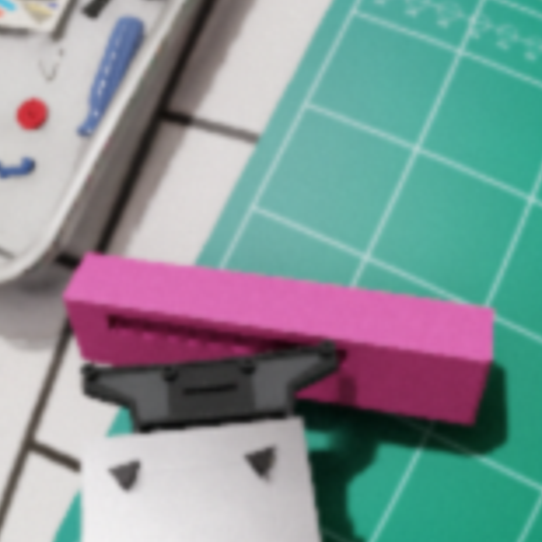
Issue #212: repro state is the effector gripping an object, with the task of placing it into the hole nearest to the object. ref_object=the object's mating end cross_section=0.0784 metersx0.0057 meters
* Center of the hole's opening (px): (222, 340)

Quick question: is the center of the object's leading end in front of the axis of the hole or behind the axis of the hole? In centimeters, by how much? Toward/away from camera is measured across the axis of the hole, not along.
In front, 0.95 cm
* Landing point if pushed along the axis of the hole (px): (221, 320)
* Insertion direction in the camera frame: [0.29, -0.73, 0.62]
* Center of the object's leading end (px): (207, 357)

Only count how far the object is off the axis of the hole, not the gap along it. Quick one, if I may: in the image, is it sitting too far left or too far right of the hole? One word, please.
left

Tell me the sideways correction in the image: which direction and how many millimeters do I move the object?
Right, 2.7 mm

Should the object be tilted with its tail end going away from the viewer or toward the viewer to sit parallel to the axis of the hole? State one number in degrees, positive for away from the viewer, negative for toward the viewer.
5
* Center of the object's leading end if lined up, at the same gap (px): (209, 377)

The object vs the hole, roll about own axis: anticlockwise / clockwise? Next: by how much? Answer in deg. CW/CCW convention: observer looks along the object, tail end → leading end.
0°
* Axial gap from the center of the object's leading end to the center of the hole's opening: 1.59 cm

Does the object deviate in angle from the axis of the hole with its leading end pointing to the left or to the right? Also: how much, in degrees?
Left, 18°

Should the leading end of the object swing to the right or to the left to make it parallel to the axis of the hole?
Right
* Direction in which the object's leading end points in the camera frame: [-0.04, -0.74, 0.67]
